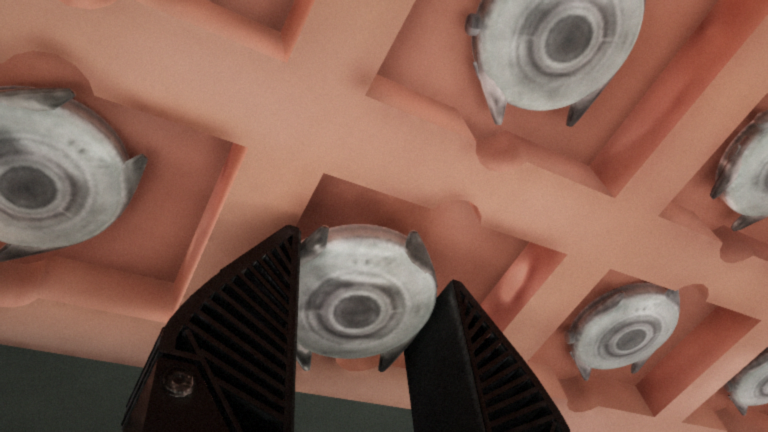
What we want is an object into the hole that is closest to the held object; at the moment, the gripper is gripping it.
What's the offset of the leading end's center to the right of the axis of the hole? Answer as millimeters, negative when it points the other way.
-13.1
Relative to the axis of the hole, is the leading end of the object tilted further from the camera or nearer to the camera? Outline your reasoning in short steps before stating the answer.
Leading end at x=353, y=283
10 mm back along its center line: x=356, y=311
If it were straight, that would be at x=360, y=312
The difference has a component of 1.7 px nearer to the camera
At about 2.69 px/mm, that's 1.7 / 2.69 = 0.6 mm
Its tail end leans asin(0.6 / 10) = 3° that way, so its leading end points further from the camera
Answer: further
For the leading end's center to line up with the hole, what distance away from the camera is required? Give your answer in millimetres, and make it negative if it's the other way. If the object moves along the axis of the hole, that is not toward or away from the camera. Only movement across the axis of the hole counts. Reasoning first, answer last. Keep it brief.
Leading end at x=353, y=283, hole at x=405, y=293
Gap along the axis ≈ 7.7 mm
Pushed straight in, it lands at x=348, y=263
Its miss has a component of 44.4 px nearer to the camera
Scale that way ≈ 2.48 px/mm
Offset = 44.4 / 2.48 = 17.9 mm
Answer: 17.9
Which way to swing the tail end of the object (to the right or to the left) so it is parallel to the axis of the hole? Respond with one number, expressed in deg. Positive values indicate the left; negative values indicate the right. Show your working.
Leading end at x=353, y=283
10 mm back along its center line: x=356, y=311
If it were straight, that would be at x=360, y=312
The difference has a component of 3.3 px to the left
At about 4.03 px/mm, that's 3.3 / 4.03 = 0.8 mm
Its tail end leans asin(0.8 / 10) = 5° that way, so its leading end points to the right
Answer: -5
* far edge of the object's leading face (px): x=370, y=336
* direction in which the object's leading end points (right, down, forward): [-0.11, -0.59, 0.80]
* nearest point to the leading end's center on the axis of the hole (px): x=412, y=313
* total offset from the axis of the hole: 22.2 mm
